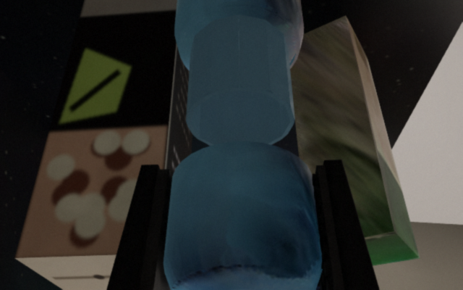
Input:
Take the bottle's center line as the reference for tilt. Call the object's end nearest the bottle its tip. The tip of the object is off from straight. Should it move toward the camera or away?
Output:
toward
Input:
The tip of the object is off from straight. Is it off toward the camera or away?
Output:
away
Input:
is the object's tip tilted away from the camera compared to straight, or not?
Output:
yes
